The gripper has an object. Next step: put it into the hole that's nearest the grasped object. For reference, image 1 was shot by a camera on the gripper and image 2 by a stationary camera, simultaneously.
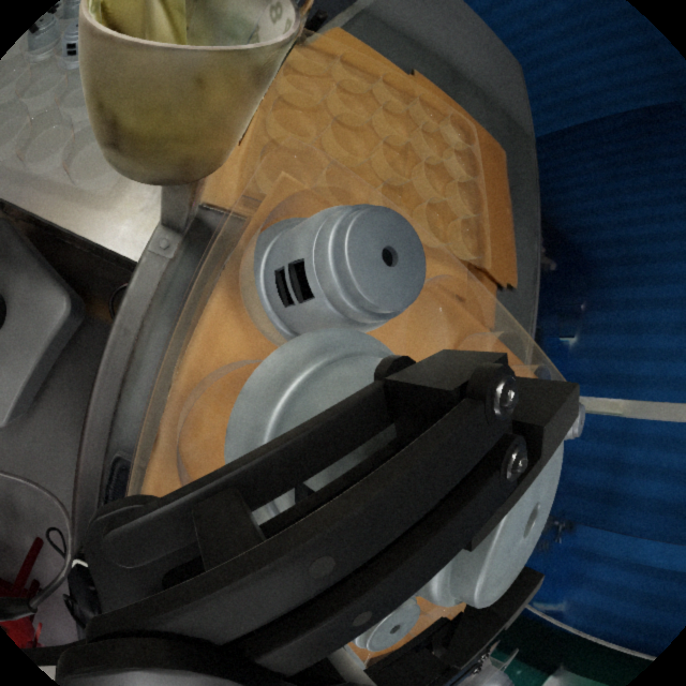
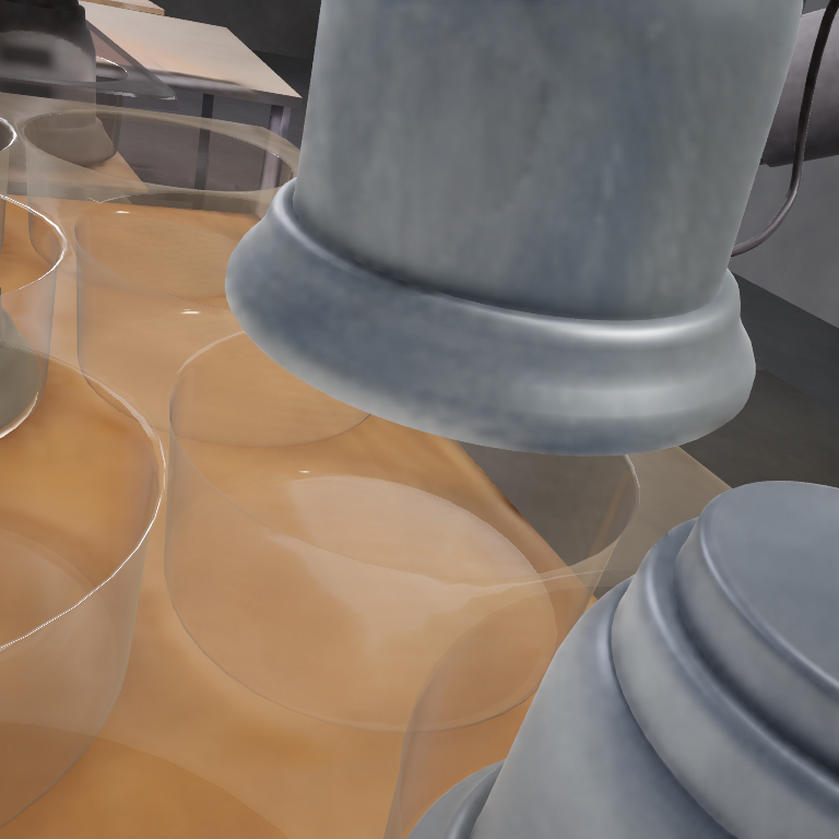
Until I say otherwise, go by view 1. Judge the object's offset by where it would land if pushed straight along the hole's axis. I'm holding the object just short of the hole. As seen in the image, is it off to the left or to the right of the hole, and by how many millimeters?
To the right, 11.9 mm

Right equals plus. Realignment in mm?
-11.9 mm

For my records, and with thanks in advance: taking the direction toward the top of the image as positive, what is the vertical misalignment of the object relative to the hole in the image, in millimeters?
+18.6 mm

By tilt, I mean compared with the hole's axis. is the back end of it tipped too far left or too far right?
right

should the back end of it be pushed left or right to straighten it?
left
